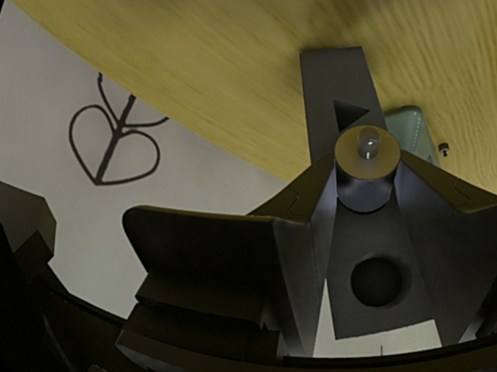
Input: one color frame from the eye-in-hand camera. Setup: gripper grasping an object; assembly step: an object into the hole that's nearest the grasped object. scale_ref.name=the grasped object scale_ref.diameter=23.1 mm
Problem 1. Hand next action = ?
Swing the object's back end 5° toward the viewer, pivoting on its leading end. Shift the object 2.2 mm away from the viewer. Then slide it straight in.

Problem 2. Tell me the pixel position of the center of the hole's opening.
(363, 188)

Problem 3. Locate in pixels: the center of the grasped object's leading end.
(363, 186)

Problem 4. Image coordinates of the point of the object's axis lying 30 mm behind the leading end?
(368, 145)

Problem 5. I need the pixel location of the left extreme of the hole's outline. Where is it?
(335, 183)

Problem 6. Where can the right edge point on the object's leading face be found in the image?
(390, 190)

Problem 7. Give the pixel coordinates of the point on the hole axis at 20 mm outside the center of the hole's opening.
(366, 169)

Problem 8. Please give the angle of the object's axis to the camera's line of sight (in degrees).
27°

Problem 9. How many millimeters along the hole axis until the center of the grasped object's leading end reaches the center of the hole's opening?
7.6 mm

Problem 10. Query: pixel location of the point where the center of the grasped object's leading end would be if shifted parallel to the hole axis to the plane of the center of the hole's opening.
(362, 192)

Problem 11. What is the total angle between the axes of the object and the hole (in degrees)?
6°
